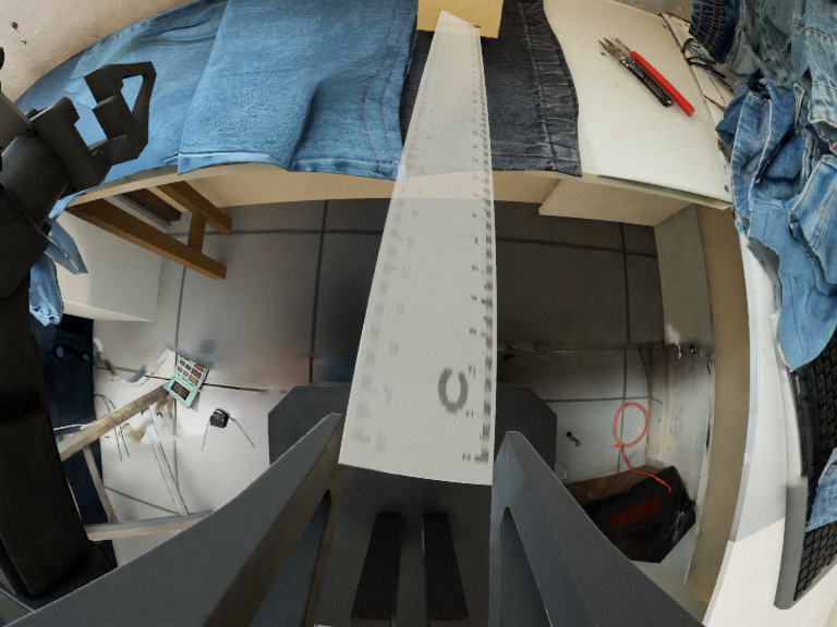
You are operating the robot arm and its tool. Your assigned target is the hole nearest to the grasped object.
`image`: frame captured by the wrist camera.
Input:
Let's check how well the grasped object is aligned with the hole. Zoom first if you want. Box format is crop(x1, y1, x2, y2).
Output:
crop(410, 0, 520, 110)
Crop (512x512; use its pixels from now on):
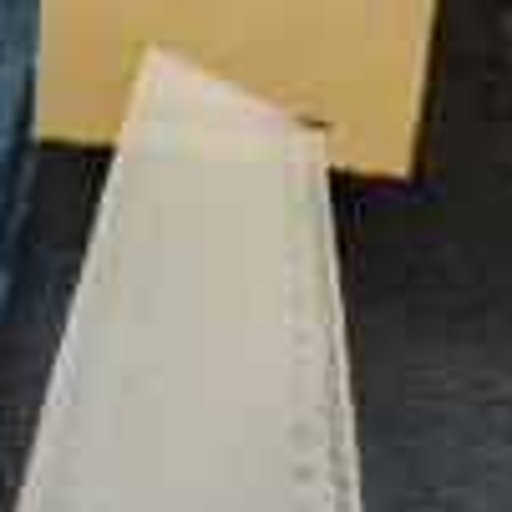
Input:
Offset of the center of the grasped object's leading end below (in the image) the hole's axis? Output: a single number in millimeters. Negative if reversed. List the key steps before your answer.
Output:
Leading end at (233,92), hole at (230,118)
Gap along the axis ≈ 6.1 mm
Pushed straight in, it lands at (233,87)
Its miss has a component of 30.9 px toward the top of the picture
Scale that way ≈ 5.08 px/mm
Offset = 30.9 / 5.08 = 6.1 mm
So: -6.1
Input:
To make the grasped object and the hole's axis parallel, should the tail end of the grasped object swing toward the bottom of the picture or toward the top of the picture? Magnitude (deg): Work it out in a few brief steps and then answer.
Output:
Leading end at (233,92)
50 mm back along its center line: (229,163)
If it were straight, that would be at (241,136)
The difference has a component of 28.0 px toward the bottom of the picture
At about 6.07 px/mm, that's 28.0 / 6.07 = 4.6 mm
Its tail end leans asin(4.6 / 50) = 5° that way, so its leading end points toward the top of the picture
So: Up, 5°
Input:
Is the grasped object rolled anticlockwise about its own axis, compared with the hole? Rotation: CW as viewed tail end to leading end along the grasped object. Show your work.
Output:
Across its leading end, its midline runs from (147,49) to (318,136)
Matched to the hole, that would run from (136,82) to (330,104)
So it's rolled about 23° clockwise
So: No
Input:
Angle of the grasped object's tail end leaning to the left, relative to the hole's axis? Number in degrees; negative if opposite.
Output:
2
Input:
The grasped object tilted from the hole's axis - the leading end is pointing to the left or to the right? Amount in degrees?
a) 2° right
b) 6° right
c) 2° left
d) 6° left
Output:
a
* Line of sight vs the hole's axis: 9°
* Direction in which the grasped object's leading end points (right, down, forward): [0.10, -0.86, 0.51]
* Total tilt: 6°
